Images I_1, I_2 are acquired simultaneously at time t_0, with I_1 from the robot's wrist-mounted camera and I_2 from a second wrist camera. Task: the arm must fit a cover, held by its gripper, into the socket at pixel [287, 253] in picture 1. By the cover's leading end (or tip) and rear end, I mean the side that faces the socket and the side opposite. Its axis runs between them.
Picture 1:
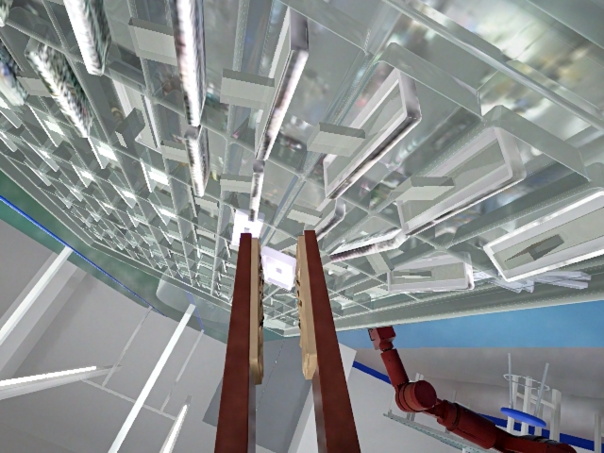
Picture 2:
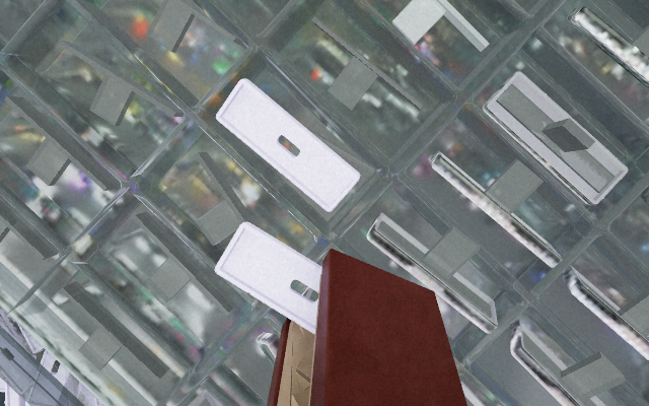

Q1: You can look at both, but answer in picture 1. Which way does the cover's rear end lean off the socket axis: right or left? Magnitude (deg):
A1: 0°

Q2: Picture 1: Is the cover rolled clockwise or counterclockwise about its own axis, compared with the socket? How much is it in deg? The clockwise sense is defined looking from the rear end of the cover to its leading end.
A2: Counterclockwise, 12°

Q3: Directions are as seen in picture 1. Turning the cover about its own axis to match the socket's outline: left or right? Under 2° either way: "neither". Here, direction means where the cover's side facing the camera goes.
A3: Right

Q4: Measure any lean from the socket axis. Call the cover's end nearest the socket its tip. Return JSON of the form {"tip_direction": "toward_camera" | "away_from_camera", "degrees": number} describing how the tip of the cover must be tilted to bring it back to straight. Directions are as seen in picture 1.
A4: {"tip_direction": "away_from_camera", "degrees": 2}

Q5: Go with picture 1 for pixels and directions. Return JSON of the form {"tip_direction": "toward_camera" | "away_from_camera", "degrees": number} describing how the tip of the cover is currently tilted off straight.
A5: {"tip_direction": "toward_camera", "degrees": 2}

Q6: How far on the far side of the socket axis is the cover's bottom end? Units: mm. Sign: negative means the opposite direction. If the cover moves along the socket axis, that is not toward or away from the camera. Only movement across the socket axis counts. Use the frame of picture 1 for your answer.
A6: -24.6

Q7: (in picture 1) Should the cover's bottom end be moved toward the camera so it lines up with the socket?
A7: No

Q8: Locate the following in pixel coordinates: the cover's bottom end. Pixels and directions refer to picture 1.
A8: [280, 266]

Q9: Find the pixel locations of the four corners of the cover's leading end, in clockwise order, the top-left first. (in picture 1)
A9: [263, 244], [297, 258], [293, 284], [267, 273]

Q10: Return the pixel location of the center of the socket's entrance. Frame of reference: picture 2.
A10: [227, 213]

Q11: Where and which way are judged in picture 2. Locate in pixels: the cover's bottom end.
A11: [305, 289]

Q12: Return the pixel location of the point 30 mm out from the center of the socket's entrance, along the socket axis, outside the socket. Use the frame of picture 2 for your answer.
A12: [183, 224]

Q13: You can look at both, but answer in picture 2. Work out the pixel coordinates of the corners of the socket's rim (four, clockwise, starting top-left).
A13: [194, 121], [321, 240], [260, 304], [135, 186]

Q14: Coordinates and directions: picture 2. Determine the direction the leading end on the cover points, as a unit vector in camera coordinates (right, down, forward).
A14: [0.06, -0.02, 1.00]

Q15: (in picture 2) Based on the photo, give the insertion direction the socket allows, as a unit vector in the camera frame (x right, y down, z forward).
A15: [0.04, -0.04, 1.00]

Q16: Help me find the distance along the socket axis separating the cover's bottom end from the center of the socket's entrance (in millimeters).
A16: 14.2 mm

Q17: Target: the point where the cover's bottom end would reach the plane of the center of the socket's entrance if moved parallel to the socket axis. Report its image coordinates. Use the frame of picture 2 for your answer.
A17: [310, 275]

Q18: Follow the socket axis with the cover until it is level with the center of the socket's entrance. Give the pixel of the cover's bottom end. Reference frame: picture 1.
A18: [294, 235]
